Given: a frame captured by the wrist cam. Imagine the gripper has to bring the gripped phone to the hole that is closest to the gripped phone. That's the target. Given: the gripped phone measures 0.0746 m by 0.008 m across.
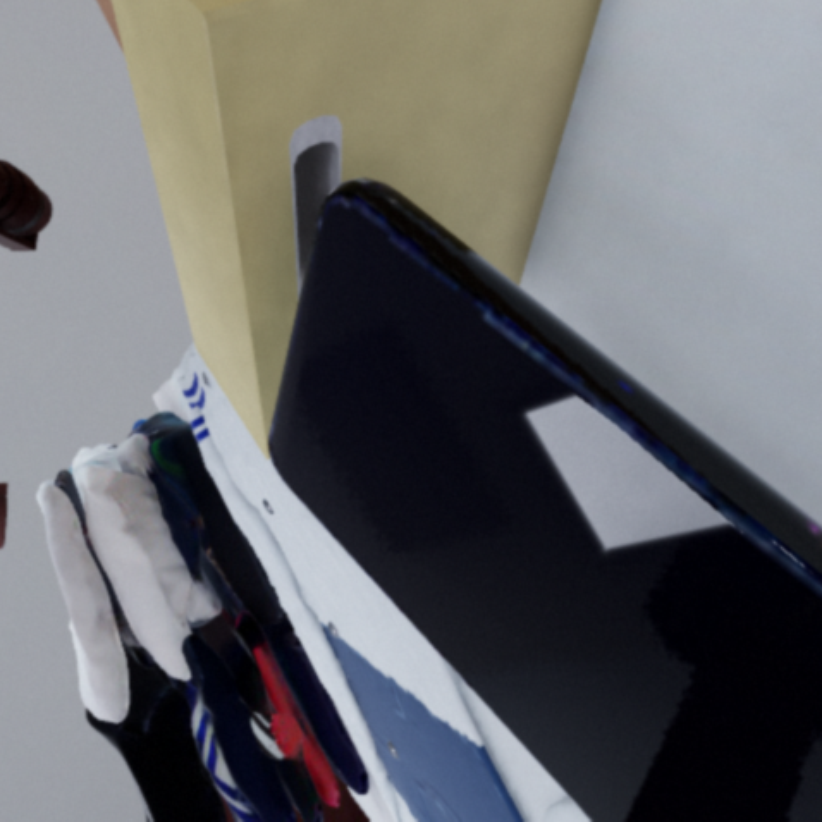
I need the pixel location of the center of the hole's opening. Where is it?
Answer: [319, 287]

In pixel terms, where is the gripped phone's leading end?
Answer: [300, 329]

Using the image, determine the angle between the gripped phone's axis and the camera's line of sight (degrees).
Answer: 63°

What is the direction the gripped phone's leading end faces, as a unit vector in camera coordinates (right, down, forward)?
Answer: [-0.71, -0.59, 0.38]

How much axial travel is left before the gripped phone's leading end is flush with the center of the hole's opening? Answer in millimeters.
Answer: 14.7 mm

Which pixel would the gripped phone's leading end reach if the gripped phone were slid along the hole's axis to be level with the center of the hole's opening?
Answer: [260, 276]

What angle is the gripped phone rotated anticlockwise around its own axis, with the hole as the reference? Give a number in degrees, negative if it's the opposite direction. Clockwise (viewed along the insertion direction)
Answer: -13

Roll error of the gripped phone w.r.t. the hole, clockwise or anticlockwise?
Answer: clockwise

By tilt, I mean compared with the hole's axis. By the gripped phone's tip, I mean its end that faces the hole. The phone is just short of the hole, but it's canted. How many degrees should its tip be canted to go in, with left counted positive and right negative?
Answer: -8°

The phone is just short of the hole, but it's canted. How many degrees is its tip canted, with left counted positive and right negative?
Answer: +8°

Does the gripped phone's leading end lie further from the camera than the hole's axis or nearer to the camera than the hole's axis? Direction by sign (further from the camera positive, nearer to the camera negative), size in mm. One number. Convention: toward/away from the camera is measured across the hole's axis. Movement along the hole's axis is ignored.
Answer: -15.0

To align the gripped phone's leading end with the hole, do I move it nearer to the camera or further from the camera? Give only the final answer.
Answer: further

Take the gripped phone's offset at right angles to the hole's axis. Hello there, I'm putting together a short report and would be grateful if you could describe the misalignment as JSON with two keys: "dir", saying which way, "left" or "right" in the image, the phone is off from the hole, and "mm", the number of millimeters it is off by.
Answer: {"dir": "left", "mm": 7.8}

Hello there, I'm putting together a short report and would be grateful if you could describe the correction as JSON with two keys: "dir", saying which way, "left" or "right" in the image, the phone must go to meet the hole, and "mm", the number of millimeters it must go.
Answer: {"dir": "right", "mm": 7.8}

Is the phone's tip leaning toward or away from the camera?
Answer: It's leaning toward the camera.

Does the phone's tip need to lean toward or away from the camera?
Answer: It needs to lean away from the camera.
